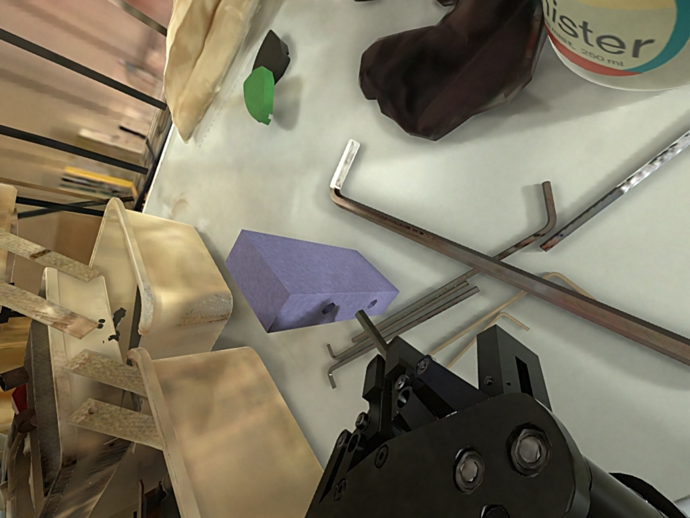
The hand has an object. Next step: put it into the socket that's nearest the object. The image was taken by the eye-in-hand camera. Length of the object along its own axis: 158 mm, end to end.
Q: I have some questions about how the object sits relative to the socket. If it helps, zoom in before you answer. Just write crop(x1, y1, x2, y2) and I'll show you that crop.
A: crop(300, 260, 430, 390)
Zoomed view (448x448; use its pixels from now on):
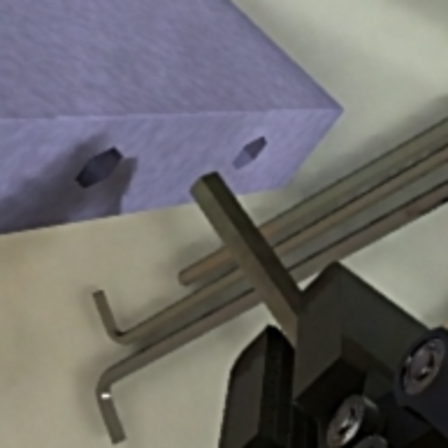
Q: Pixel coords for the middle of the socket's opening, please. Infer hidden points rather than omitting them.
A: x=99, y=168
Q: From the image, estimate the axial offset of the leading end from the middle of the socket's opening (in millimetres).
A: 13.5 mm
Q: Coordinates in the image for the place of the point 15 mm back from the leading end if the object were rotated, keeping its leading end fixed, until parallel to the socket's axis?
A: x=281, y=270
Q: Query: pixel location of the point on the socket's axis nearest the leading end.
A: x=157, y=239
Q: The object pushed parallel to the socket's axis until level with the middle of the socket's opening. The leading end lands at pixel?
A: x=141, y=112
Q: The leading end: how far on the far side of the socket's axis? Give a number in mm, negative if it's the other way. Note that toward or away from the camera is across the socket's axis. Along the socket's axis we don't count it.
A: -4.4
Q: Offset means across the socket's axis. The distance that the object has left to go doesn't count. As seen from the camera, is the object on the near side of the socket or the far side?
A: near
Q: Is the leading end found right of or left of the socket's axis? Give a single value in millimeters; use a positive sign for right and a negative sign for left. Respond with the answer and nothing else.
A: 9.4
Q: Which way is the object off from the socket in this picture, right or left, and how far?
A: Right, 9.4 mm
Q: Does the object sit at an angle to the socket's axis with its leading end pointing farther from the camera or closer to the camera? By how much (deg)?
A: Farther, 4°
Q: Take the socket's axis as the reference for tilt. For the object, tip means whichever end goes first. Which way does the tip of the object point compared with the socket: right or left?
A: Right
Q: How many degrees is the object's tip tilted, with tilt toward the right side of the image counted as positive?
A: 6°
